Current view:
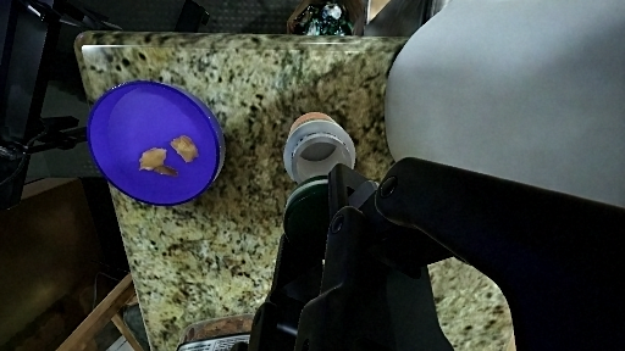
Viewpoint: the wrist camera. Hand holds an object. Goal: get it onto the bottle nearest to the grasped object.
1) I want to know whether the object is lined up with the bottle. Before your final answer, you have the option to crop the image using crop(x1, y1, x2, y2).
crop(250, 110, 410, 270)
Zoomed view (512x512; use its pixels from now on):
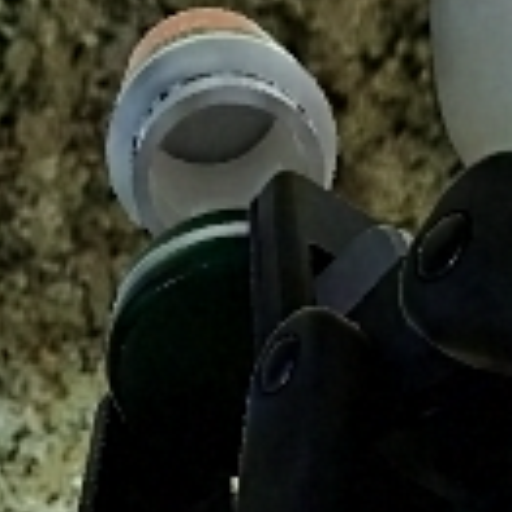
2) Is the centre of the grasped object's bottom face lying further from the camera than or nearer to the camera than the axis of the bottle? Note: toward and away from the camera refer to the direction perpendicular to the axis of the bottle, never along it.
Further
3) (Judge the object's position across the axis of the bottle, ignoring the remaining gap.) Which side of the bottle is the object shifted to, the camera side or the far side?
The far side, 10 mm.
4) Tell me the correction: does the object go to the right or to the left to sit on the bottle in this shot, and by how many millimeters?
To the right, 2 millimeters
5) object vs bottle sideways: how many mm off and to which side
2 mm, left
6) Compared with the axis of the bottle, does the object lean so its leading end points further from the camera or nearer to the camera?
Nearer
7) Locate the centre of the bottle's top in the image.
[229, 181]
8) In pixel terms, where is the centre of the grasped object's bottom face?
[246, 319]
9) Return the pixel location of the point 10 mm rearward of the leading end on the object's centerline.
[246, 362]
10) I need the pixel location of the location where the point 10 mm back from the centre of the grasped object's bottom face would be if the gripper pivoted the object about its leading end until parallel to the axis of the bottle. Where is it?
[252, 351]
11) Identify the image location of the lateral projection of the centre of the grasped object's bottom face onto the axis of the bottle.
[248, 255]
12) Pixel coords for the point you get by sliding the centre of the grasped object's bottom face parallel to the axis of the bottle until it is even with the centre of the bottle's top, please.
[228, 232]
